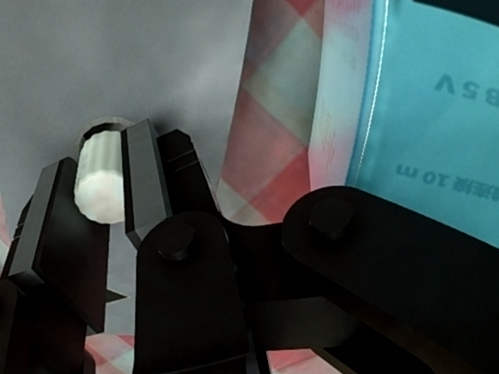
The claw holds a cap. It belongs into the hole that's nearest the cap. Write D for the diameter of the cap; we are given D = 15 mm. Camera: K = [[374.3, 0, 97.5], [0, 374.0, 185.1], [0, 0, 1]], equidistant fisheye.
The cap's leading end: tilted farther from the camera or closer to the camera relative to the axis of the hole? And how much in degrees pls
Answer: Farther, 3°
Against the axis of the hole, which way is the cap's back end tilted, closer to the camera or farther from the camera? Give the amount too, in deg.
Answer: Closer, 3°
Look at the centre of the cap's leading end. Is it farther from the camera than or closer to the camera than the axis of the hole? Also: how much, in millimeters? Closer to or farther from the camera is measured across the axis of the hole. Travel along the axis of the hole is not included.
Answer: Closer, 0.3 mm
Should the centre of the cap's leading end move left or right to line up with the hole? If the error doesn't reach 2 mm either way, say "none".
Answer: none
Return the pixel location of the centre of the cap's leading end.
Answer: (110, 156)
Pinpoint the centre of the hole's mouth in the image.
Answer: (111, 151)
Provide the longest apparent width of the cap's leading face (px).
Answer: 59 px
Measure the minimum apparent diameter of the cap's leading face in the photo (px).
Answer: 51 px
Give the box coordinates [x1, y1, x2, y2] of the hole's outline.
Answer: [78, 122, 144, 177]
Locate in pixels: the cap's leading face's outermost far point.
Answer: (109, 180)
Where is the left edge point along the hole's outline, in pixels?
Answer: (78, 149)
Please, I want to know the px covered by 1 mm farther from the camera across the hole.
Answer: 3.2
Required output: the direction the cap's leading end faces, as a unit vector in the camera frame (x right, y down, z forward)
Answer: [0.06, -0.57, 0.82]
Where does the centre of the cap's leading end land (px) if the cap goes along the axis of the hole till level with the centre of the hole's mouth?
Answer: (111, 150)
